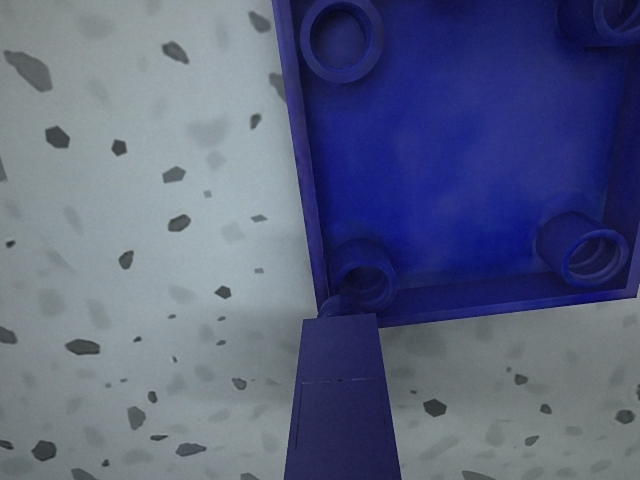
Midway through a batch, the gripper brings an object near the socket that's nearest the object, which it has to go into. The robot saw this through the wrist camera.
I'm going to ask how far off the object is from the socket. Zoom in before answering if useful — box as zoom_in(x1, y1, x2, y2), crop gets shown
zoom_in(230, 230, 450, 450)
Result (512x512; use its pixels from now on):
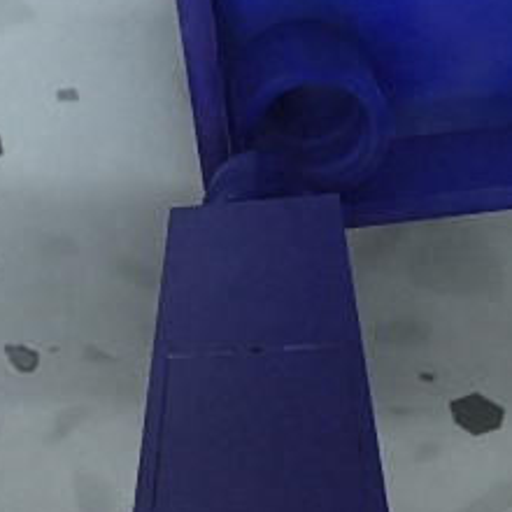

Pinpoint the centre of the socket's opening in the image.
(313, 135)

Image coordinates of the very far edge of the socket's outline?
(322, 184)

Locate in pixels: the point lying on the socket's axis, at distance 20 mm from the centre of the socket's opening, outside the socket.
(326, 187)

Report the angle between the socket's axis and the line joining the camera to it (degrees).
31.3 deg

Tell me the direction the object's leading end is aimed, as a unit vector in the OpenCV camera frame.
[0.03, -0.40, 0.92]

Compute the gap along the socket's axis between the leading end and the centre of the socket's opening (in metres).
0.0109 m

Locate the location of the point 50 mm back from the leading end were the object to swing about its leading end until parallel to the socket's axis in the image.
(285, 368)

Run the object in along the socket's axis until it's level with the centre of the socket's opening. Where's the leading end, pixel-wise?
(257, 162)

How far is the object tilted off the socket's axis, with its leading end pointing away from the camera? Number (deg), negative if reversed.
0.9

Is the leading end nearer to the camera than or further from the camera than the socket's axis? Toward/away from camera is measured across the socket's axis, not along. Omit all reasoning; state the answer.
further

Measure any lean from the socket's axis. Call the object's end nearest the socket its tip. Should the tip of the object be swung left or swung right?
It should be swung left.

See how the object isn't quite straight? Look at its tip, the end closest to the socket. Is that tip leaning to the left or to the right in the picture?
Right
